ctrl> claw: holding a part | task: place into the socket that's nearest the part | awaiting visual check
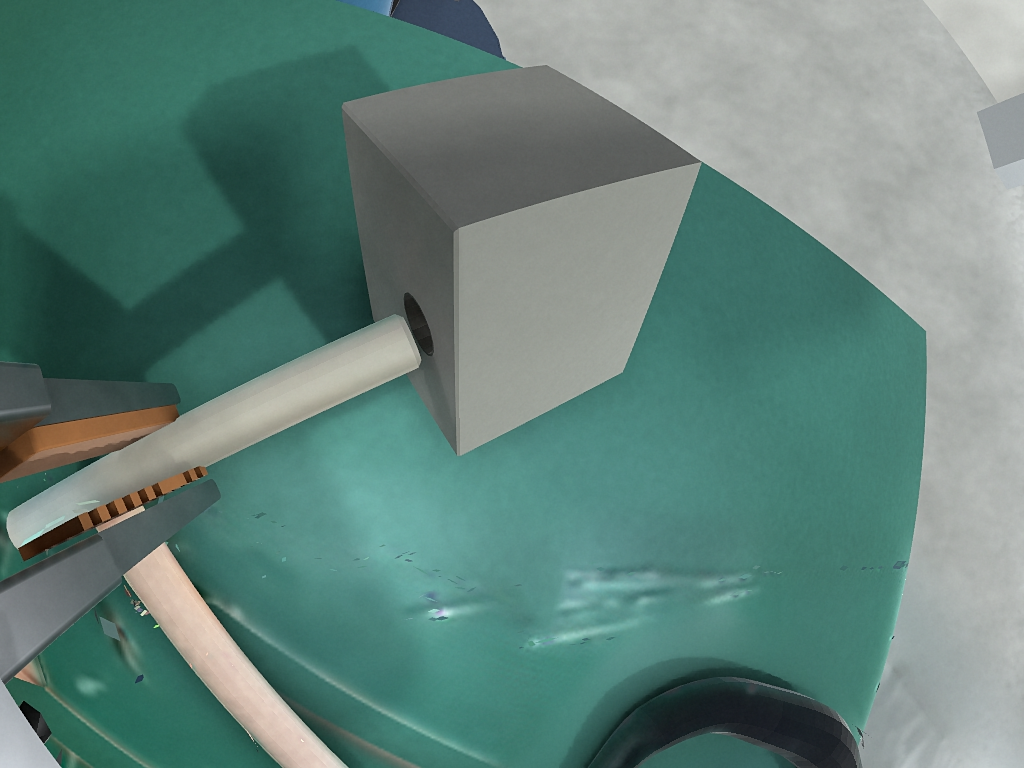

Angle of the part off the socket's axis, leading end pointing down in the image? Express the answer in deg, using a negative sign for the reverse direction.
-1

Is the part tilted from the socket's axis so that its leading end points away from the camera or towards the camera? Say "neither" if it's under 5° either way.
Towards

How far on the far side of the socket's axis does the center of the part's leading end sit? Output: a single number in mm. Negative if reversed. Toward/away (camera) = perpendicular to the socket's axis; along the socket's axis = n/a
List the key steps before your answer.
Leading end at [411, 338], socket at [418, 324]
Gap along the axis ≈ 1.5 mm
Pushed straight in, it lands at [419, 335]
Its miss has a component of 3.1 px away from the camera
Scale that way ≈ 1.38 px/mm
Offset = 3.1 / 1.38 = 2.2 mm
=> 2.2
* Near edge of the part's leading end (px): [413, 338]
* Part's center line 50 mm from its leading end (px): [174, 450]
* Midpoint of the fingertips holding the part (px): [166, 455]
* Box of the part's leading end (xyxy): [400, 311, 423, 365]
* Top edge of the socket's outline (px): [406, 294]
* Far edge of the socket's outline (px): [411, 327]
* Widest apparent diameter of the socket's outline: 64 px
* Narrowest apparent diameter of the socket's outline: 16 px
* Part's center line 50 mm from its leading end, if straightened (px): [159, 453]
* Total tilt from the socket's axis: 9°
